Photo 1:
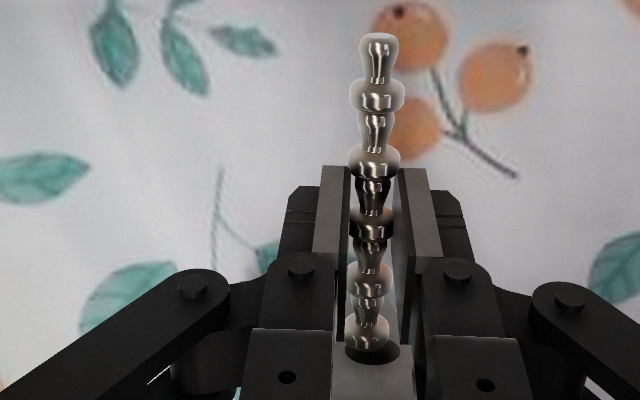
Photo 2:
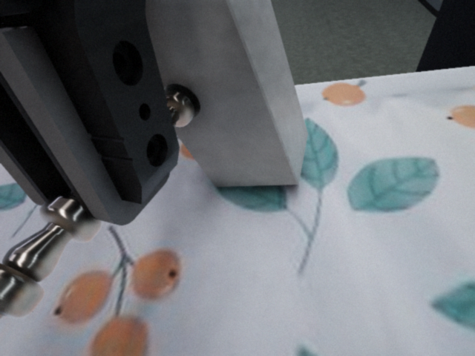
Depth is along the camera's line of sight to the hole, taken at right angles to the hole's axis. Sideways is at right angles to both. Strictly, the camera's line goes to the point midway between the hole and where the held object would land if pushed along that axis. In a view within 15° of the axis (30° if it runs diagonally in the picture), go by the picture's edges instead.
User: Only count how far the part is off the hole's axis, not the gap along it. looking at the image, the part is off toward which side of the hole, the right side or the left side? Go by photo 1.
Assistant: the left side
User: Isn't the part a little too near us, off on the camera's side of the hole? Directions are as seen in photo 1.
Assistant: Yes
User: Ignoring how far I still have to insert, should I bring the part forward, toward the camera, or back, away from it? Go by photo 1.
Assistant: I should bring it back.
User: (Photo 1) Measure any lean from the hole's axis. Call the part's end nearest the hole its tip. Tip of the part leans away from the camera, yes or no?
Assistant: Yes
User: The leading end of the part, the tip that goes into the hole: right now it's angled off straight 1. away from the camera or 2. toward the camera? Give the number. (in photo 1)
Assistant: 1
